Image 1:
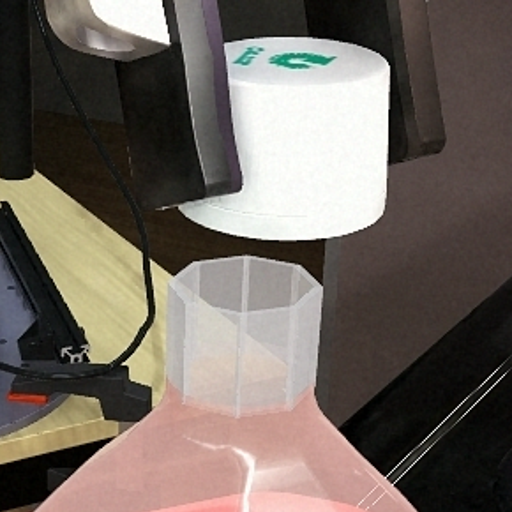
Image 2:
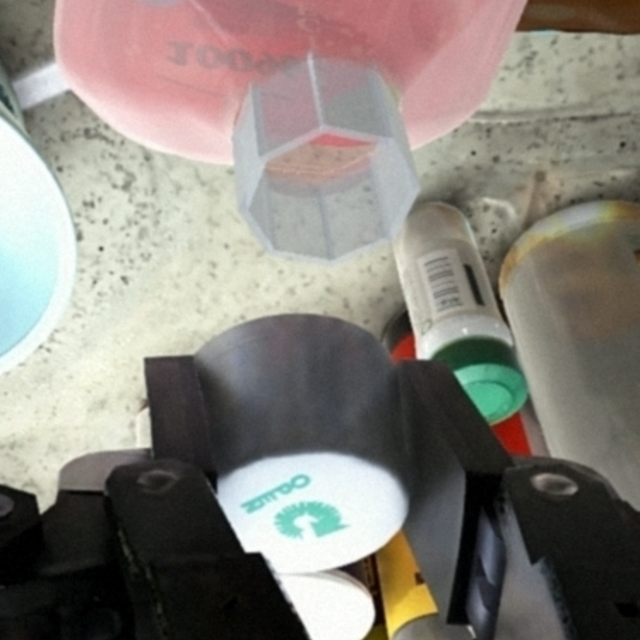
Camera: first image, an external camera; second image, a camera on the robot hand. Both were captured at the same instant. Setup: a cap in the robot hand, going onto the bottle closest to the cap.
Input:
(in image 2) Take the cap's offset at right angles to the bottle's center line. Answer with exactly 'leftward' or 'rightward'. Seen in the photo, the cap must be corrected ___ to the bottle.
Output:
rightward
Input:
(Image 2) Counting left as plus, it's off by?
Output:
10.1 mm
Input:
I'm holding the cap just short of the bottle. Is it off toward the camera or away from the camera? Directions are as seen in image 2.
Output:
It's off away from the camera.
